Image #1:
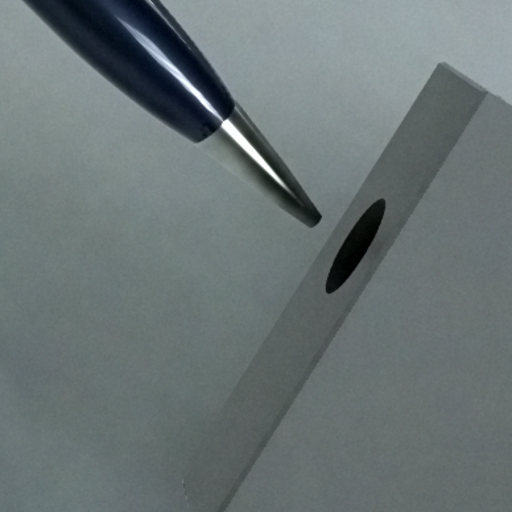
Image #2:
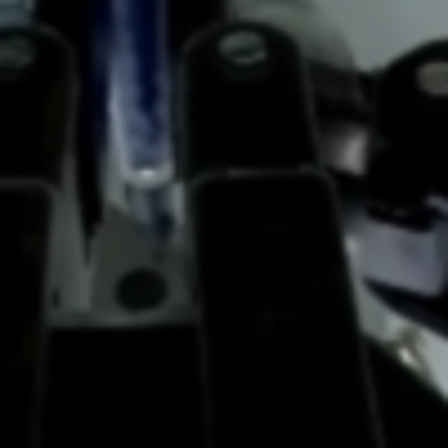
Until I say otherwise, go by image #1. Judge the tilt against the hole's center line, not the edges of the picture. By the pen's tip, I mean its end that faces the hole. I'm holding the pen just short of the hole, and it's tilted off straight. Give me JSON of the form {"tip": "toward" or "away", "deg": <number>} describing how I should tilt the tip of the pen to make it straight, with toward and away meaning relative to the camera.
{"tip": "toward", "deg": 11}
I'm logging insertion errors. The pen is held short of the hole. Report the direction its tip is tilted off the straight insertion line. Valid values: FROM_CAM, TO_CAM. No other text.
FROM_CAM
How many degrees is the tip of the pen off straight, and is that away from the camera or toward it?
11°, away from the camera
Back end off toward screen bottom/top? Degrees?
Toward screen top, 12°
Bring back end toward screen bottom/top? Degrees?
Toward screen bottom, 12°
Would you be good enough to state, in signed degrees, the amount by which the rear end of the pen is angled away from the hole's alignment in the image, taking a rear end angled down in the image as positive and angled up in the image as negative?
-12°
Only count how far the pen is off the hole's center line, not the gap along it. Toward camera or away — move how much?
6 mm toward the camera.
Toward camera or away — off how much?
6 mm away from the camera.
